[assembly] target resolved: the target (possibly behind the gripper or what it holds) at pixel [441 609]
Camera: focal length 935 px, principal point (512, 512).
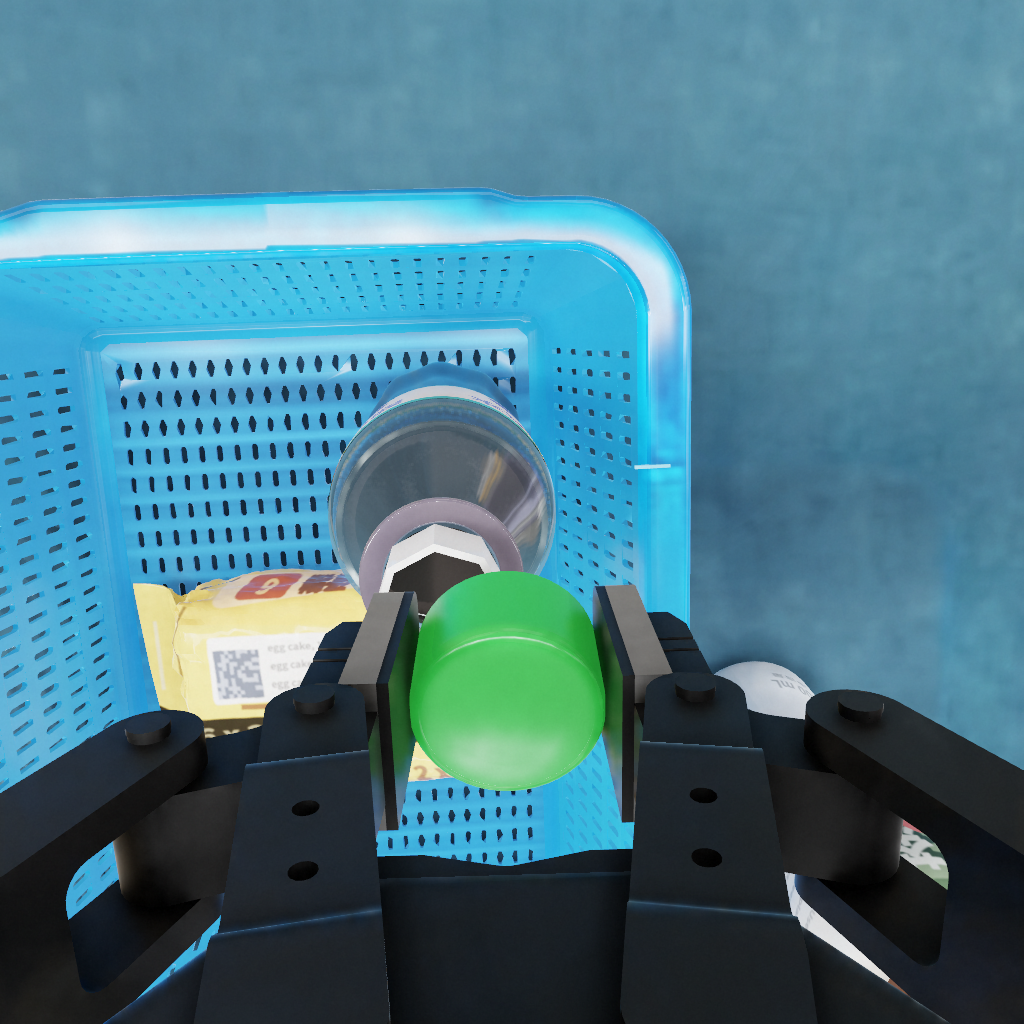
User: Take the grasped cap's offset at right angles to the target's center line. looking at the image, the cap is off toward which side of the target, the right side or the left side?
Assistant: the right side
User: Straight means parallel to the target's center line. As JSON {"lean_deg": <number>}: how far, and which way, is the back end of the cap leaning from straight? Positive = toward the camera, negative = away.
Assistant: {"lean_deg": -11}
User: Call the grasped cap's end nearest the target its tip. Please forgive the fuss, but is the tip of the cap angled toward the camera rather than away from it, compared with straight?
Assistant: Yes
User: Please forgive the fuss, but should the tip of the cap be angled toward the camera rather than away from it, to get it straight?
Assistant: No
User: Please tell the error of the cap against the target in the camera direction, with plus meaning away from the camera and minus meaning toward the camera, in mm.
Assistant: +3.0 mm
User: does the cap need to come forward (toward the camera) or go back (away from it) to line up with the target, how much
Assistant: forward, 3.0 mm
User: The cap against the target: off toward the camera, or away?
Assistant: away
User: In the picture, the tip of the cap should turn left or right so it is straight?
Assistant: left
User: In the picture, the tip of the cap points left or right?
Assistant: right
